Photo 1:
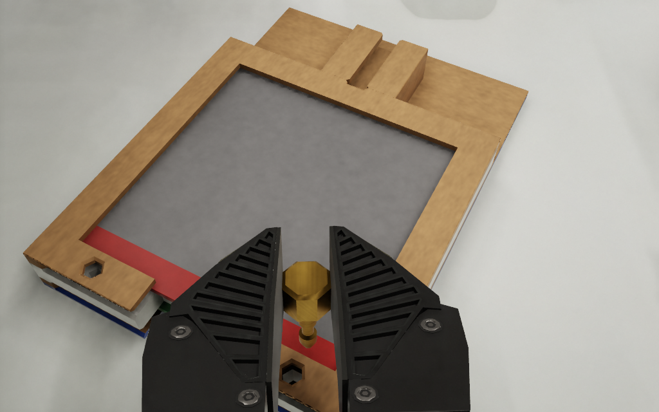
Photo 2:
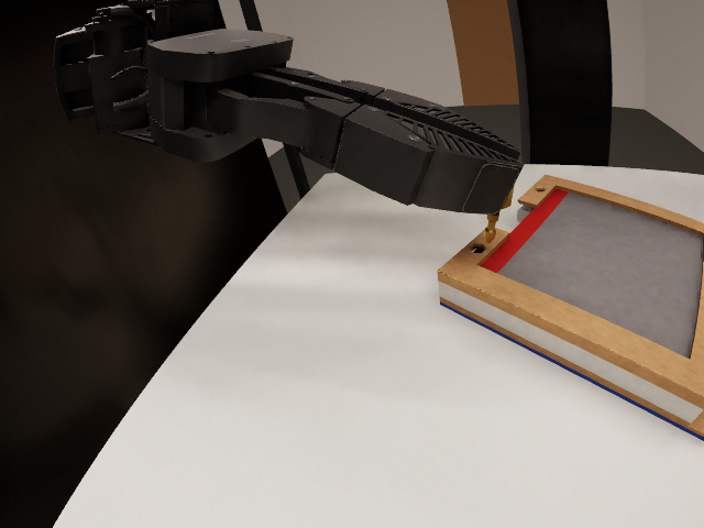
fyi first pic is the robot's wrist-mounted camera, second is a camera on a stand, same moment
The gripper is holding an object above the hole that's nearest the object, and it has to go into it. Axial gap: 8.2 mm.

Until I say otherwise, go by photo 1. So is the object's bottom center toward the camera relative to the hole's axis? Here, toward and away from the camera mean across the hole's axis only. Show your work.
Photo 1: bottom at (308, 345), hole at (291, 372)
Photo 2: bottom at (488, 242), hole at (477, 248)
Let g be the gap along the axis, d the offset away from photo 1's camera, and s the offset to the right in photo 1
s ≈ 6.1 mm
In photo 1 it looks 8.2 mm out along the axis: 0.37 g + 0.93 d - 0.03 s = 8.2
In photo 2 it looks 3.2 mm out along the axis: 0.82 g - 0.01 d - 0.57 s = 3.2
Solving: g = 8.2 mm, d = 5.7 mm
Answer: no

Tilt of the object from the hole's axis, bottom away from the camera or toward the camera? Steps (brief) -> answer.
If it were straight, the object would be seen about 24° from end-on
It's seen about 33° from end-on
Its top leans 33 - 24 = 9° away from the camera, so its bottom points toward the camera
Answer: toward

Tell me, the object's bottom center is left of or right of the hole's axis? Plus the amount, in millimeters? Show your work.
Bottom at (308, 345), hole at (291, 372)
Gap along the axis ≈ 8.2 mm
Pushed straight in, it lands at (308, 355)
Its miss has a component of 17.7 px right
Scale that way ≈ 2.88 px/mm
Offset = 17.7 / 2.88 = 6.1 mm
Answer: 6.1 mm right
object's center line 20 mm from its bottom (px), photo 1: (307, 310)
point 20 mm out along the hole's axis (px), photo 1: (289, 348)
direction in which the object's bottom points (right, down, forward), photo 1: [-0.01, 0.71, 0.70]
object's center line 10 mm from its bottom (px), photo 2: (491, 226)
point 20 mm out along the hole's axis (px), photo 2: (476, 216)
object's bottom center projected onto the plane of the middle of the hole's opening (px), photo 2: (488, 254)

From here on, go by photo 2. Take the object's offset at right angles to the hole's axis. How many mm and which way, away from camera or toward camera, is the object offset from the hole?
6.1 mm toward the camera.
